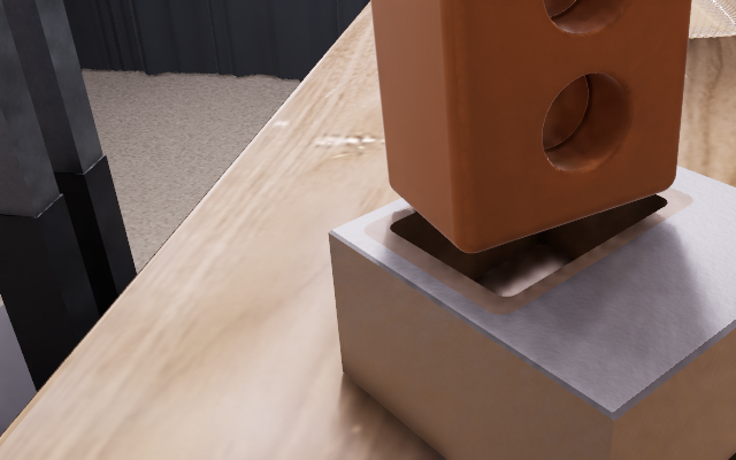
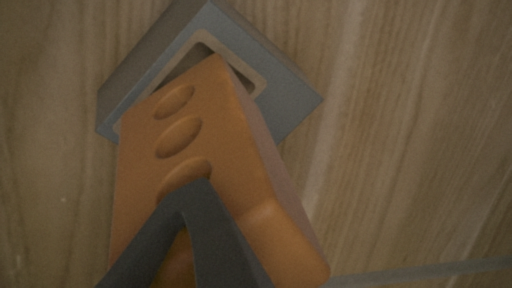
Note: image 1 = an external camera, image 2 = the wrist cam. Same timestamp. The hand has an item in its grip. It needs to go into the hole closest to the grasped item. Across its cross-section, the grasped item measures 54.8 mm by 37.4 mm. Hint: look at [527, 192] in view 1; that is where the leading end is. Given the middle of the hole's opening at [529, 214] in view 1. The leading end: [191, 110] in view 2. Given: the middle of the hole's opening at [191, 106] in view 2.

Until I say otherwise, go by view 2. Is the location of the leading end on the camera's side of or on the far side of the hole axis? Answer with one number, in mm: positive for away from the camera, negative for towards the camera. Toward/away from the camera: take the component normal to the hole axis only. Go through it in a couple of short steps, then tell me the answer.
View 2: leading end at [191, 110], hole at [191, 106]
View 1: leading end at [527, 192], hole at [529, 214]
Let g be the gap along the axis, d the offset away from view 2's camera, and s the offset to the right in view 2
s ≈ -0.5 mm
In view 2 it looks 2.2 mm out along the axis: 0.5 g + 0.87 d = 2.2
In view 1 it looks 5.0 mm out along the axis: 0.86 g - 0.5 d + 0.11 s = 5.0
Solving: g = 5.5 mm, d = -0.6 mm
Answer: -0.6
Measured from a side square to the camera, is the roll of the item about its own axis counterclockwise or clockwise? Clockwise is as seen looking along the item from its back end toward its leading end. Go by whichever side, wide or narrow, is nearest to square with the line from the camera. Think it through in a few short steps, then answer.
Across its leading end, its midline runs from [146, 140] to [238, 80]
Square to the camera, that would run from [135, 120] to [246, 101]
So it's rolled about 26° counterclockwise
Answer: counterclockwise
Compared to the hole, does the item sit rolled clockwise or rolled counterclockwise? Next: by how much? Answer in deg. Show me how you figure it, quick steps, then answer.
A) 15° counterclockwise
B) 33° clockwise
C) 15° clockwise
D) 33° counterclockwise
Across its leading end, its midline runs from [146, 140] to [238, 80]
Matched to the hole, that would run from [156, 148] to [228, 70]
So it's rolled about 15° clockwise
Answer: C
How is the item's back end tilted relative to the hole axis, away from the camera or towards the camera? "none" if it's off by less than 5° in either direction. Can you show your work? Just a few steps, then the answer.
If it were straight, the item would be seen about 30° from end-on
It's seen about 28° from end-on
Its back end leans 30 - 28 = 2° towards the camera, so its leading end points away from the camera
Answer: none
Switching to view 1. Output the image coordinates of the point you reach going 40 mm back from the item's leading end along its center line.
[526, 19]
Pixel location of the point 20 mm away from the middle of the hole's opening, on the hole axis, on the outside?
[533, 136]
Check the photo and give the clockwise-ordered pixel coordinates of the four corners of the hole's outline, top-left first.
[384, 227], [546, 149], [673, 201], [506, 300]
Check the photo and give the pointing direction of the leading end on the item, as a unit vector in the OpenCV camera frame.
[0.10, 0.87, 0.49]
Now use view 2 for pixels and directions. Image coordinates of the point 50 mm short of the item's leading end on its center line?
[202, 170]
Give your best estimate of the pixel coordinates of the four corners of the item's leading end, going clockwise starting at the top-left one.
[121, 113], [216, 49], [257, 108], [169, 165]
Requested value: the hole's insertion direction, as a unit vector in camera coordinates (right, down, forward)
[-0.24, -0.55, 0.80]
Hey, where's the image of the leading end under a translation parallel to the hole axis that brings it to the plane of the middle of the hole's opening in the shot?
[189, 105]
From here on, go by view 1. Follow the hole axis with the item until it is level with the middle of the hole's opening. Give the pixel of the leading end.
[526, 213]
